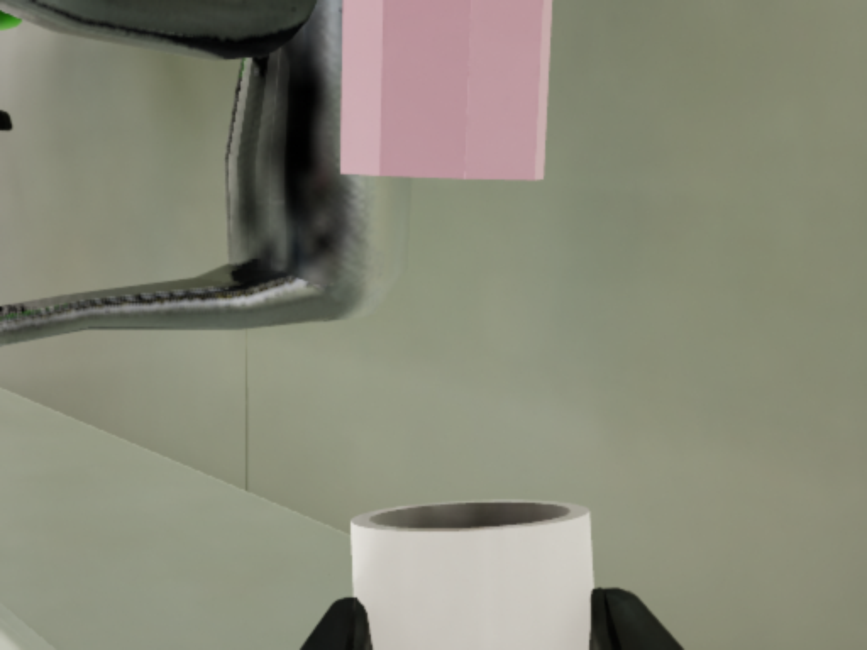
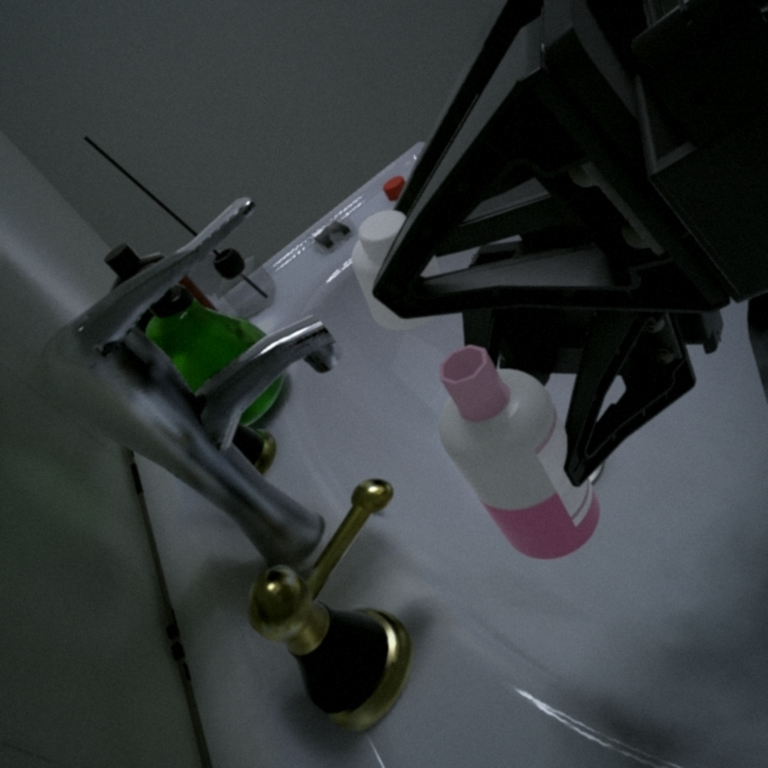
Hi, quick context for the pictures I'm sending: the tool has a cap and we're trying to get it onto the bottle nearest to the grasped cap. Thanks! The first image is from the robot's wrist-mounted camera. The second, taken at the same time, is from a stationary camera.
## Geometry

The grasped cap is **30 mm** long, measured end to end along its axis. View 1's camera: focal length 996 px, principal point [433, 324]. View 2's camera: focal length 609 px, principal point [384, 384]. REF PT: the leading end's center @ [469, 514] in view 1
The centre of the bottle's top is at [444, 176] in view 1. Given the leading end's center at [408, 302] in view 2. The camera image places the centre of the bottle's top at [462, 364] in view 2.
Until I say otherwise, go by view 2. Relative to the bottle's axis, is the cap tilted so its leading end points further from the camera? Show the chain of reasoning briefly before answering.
If it were straight, the cap would be seen about 59° from end-on
It's seen about 49° from end-on
Its tail end leans 59 - 49 = 10° nearer to the camera, so its leading end points further from the camera
=> Yes

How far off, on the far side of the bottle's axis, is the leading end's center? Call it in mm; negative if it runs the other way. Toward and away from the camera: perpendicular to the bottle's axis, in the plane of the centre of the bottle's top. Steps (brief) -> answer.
View 2: leading end at [408, 302], bottle at [462, 364]
View 1: leading end at [469, 514], bottle at [444, 176]
Let g be the gap along the axis, d the offset away from view 2's camera, and s the offset to the right in view 2
s ≈ -5.1 mm
In view 2 it looks 25.0 mm out along the axis: 0.78 g + 0.63 d + 0.01 s = 25.0
In view 1 it looks 3.5 mm across the axis (right is positive): -0.88 d - 0.47 s = 3.5
Solving: g = 33.1 mm, d = -1.3 mm
=> -1.3

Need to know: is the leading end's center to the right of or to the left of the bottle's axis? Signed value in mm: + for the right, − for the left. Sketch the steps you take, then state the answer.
Leading end at [408, 302], bottle at [462, 364]
Gap along the axis ≈ 33.1 mm
Pushed straight on, it lands at [450, 373]
Its miss has a component of 15.0 px to the left
Scale that way ≈ 2.93 px/mm
Offset = 15.0 / 2.93 = 5.1 mm
=> -5.1

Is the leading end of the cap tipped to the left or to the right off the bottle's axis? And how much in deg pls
9 degrees left
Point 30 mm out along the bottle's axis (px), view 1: [435, 496]
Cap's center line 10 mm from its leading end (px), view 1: [474, 616]
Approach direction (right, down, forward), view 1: [0.03, -0.99, -0.16]
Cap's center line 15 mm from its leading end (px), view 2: [395, 265]
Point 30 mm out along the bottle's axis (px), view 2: [425, 299]
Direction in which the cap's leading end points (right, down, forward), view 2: [0.27, 0.62, 0.73]
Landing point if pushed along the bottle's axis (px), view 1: [481, 177]

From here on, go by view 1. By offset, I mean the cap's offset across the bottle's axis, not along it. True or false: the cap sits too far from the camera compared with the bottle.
True
